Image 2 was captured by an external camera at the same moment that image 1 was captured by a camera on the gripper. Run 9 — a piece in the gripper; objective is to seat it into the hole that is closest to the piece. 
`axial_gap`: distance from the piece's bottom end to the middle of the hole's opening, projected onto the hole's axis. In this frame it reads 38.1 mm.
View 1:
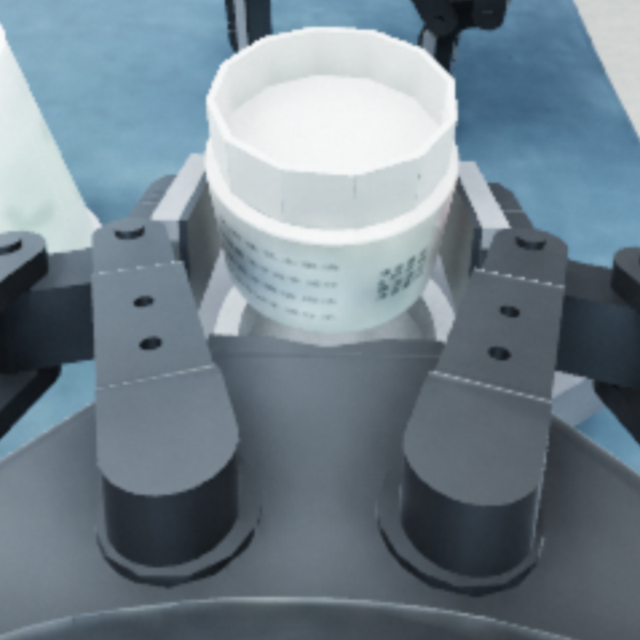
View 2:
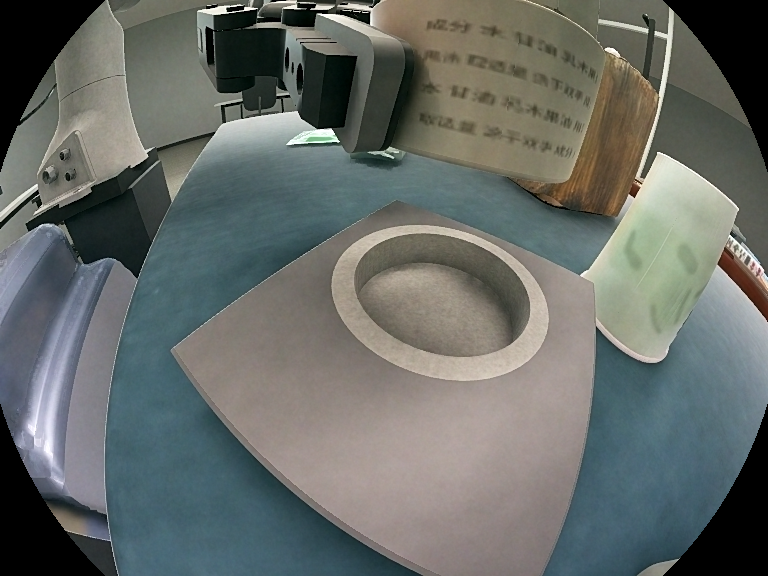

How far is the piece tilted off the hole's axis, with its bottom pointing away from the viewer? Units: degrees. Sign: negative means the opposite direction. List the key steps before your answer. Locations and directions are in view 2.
Bottom at (471,146)
30 mm back along its center line: (489,29)
If it were straight, that would be at (489,29)
The difference has a component of 0.3 px away from the viewer
At about 0.98 px/mm, that's 0.3 / 0.98 = 0.3 mm
Its upper end leans asin(0.3 / 30) = 1° that way, so its bottom points toward the viewer
=> -1
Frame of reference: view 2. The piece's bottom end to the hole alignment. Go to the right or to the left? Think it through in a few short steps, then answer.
Bottom at (471,146), hole at (446,280)
Gap along the axis ≈ 38.1 mm
Pushed straight in, it lands at (443,270)
Its miss has a component of 4.8 px to the left
Scale that way ≈ 3.31 px/mm
Offset = 4.8 / 3.31 = 1.5 mm
=> Right
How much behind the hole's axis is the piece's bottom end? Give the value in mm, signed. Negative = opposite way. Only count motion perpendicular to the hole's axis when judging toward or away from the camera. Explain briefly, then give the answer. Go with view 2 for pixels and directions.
View 2: bottom at (471,146), hole at (446,280)
View 1: bottom at (330,246), hole at (337,330)
Let g be the gap along the axis, d the offset away from view 2's camera, and s the offset to the right in view 2
s ≈ -1.5 mm
In view 2 it looks 33.0 mm out along the axis: 0.79 g + 0.61 d + 0.01 s = 33.0
In view 1 it looks 18.5 mm out along the axis: 0.58 g - 0.58 d + 0.57 s = 18.5
Solving: g = 38.1 mm, d = 4.8 mm
=> +4.8
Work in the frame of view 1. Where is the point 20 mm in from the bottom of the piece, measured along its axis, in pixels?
(331,182)
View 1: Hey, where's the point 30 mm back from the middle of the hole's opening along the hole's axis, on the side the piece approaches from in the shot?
(339,255)
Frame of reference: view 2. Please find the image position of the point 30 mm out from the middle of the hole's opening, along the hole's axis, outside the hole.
(470,183)
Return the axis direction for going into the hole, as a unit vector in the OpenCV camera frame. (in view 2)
[-0.07, 0.74, 0.67]
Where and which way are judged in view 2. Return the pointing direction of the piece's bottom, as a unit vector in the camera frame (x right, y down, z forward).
[-0.07, 0.75, 0.66]
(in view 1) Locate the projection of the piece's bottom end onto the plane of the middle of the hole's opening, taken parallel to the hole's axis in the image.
(328,343)
